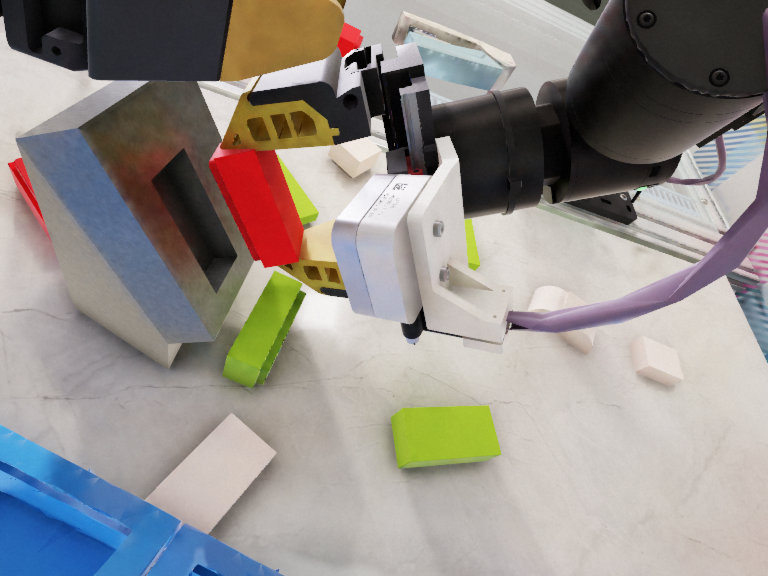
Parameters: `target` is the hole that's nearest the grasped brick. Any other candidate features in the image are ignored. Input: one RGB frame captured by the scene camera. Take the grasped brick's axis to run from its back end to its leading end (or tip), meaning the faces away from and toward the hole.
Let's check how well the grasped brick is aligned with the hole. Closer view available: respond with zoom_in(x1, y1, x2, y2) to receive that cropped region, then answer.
zoom_in(60, 80, 370, 390)
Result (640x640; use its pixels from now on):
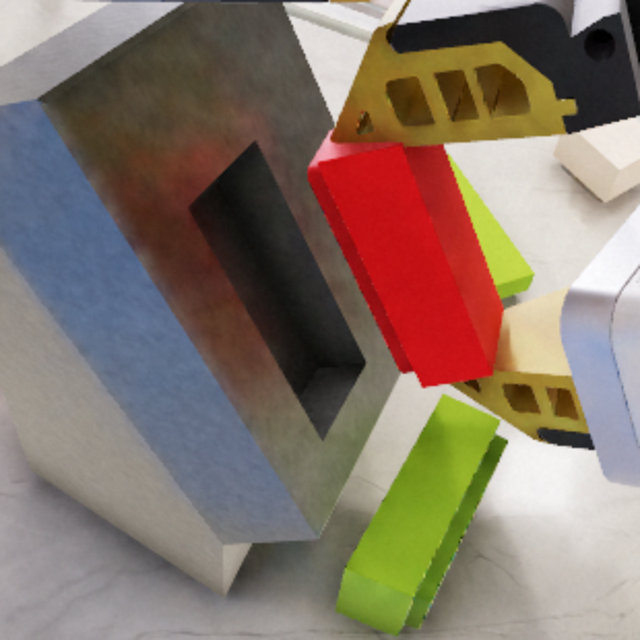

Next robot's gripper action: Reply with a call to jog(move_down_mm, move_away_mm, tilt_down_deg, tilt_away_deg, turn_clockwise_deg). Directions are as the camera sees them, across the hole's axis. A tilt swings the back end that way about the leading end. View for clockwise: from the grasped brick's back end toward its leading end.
jog(7.3, -18.3, 4, -7, 0)

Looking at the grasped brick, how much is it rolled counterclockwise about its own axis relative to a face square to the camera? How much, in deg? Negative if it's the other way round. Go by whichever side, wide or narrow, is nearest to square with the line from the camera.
26
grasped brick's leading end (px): (368, 257)
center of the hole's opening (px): (290, 296)
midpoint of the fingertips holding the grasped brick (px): (385, 252)
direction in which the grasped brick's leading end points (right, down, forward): [-0.98, 0.17, 0.09]
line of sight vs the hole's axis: 58 degrees
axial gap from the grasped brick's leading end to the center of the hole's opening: 12.0 mm
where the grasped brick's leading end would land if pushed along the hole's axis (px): (325, 262)
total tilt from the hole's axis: 8 degrees
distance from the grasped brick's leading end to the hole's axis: 19.7 mm
